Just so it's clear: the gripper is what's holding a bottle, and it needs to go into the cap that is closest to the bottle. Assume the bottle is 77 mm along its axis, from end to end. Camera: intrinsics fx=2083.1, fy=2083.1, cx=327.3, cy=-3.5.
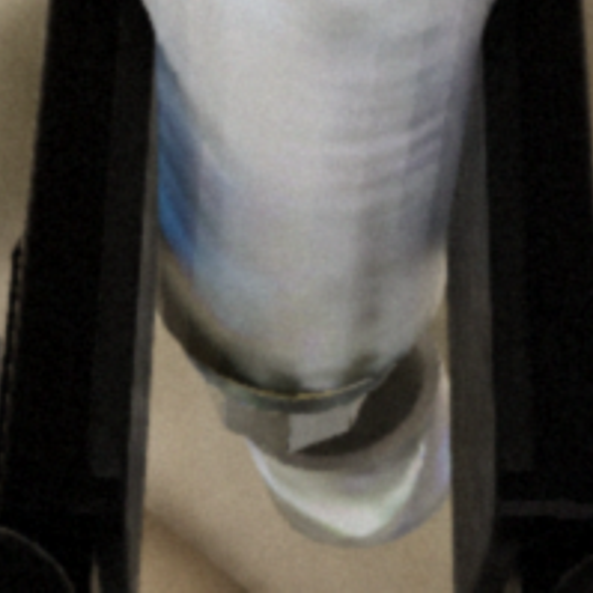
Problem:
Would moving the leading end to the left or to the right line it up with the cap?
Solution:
Right
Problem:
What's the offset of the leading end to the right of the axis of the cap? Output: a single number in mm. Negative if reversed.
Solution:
-3.5
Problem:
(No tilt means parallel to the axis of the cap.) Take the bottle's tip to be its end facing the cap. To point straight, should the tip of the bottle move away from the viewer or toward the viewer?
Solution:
toward
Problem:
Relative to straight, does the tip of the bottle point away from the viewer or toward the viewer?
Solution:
away
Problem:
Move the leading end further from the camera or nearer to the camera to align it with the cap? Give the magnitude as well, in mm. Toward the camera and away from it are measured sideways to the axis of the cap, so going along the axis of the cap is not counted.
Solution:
Further, 4.1 mm
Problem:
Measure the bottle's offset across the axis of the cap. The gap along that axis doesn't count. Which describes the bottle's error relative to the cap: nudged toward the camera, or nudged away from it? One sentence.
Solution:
It's nudged toward the camera.
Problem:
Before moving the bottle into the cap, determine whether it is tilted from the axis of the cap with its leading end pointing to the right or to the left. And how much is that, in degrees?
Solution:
Left, 12°
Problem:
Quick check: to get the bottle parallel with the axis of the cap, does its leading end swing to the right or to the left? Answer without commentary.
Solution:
Right
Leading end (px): (286, 374)
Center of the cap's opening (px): (335, 377)
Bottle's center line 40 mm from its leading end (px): (310, 58)
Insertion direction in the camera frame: [0.20, 0.68, 0.70]
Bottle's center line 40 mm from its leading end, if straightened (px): (155, 28)
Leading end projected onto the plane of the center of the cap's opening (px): (308, 431)
